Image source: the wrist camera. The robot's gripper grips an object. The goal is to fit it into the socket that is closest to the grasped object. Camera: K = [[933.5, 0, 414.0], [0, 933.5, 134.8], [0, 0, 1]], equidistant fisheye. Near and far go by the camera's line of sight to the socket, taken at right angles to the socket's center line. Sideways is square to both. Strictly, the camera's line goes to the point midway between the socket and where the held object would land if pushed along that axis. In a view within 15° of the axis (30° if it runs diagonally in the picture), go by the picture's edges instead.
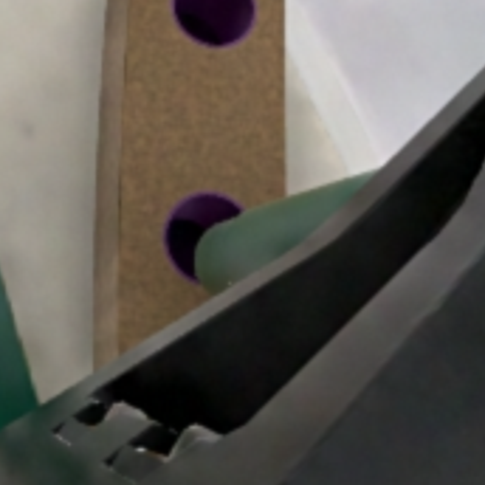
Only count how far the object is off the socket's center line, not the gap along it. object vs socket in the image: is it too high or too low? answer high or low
low
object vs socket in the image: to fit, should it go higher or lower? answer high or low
high
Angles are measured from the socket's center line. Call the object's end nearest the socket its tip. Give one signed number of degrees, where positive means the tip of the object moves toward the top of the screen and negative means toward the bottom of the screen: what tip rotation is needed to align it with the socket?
-6
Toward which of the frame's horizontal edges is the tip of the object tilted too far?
Toward the top edge
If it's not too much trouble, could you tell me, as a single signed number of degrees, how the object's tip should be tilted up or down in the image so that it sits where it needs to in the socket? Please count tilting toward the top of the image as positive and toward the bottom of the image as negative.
-6°
